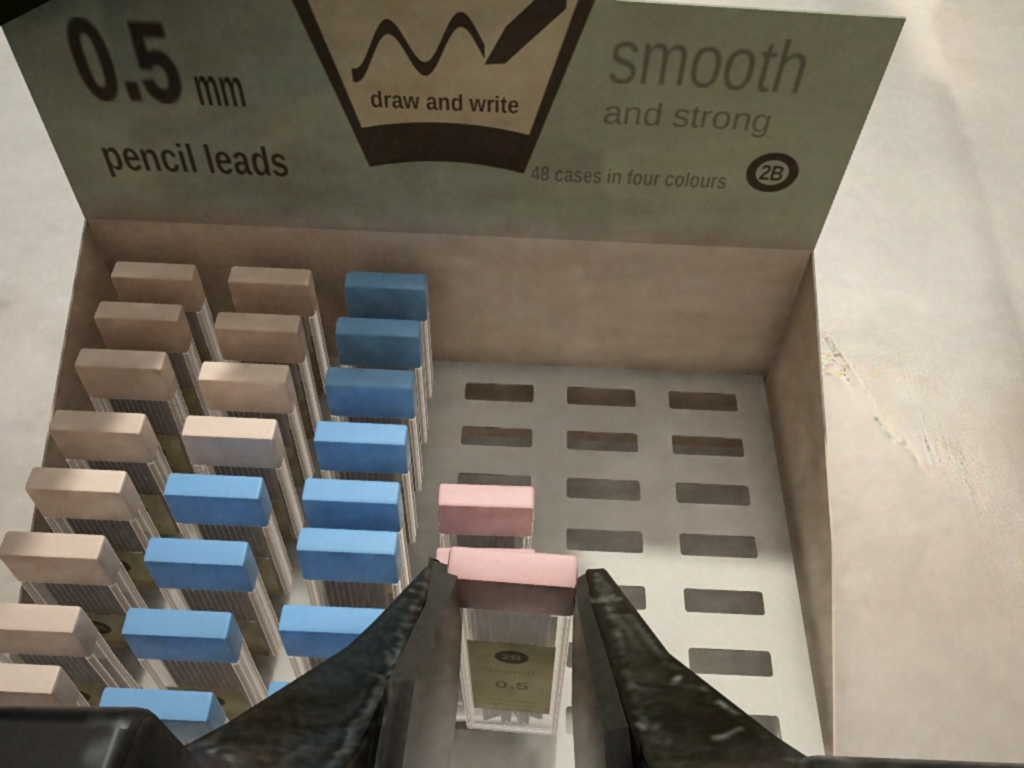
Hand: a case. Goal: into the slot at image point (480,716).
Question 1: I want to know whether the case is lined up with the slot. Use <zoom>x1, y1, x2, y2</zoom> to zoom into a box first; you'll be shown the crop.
<zoom>390, 508, 650, 768</zoom>
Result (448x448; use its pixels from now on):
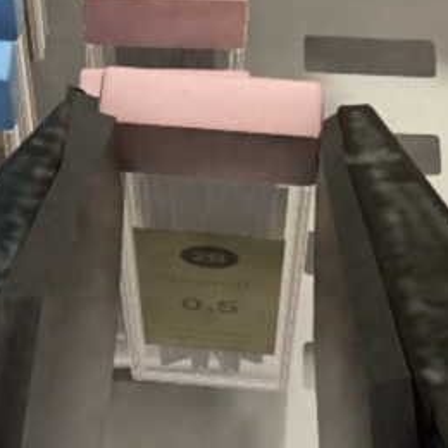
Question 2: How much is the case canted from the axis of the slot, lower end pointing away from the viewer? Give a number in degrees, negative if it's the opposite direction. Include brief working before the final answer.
If it were straight, the case would be seen about 20° from end-on
It's seen about 16° from end-on
Its top leans 20 - 16 = 4° toward the viewer, so its lower end points away from the viewer
Answer: 4
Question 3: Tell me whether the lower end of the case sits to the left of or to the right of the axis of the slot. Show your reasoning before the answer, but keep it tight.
Lower end at (211, 364), slot at (156, 358)
Gap along the axis ≈ 3.0 mm
Pushed straight in, it lands at (210, 373)
Its miss has a component of 55.0 px to the right
Scale that way ≈ 8.49 px/mm
Offset = 55.0 / 8.49 = 6.5 mm
Answer: right
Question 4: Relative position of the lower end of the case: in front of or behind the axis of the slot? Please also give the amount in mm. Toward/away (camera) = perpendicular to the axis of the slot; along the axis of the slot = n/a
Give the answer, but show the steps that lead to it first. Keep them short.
Lower end at (211, 364), slot at (156, 358)
Gap along the axis ≈ 3.0 mm
Pushed straight in, it lands at (210, 373)
Its miss has a component of 13.0 px toward the viewer
Scale that way ≈ 8.39 px/mm
Offset = 13.0 / 8.39 = 1.5 mm
Answer: 1.5 mm in front
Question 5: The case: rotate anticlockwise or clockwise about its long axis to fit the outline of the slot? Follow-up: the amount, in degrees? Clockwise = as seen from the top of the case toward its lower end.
3 deg anticlockwise
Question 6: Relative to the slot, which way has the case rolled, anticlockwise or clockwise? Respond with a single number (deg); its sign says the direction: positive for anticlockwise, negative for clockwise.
-3
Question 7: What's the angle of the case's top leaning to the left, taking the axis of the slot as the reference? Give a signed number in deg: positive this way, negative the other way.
1
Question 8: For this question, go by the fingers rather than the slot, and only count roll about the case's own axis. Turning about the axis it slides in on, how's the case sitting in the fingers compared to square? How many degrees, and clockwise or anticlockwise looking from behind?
3 degrees clockwise
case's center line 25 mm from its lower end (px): (211, 294)
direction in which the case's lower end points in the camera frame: [0.00, 0.57, 0.82]
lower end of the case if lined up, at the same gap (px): (156, 349)
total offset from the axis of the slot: 6.7 mm
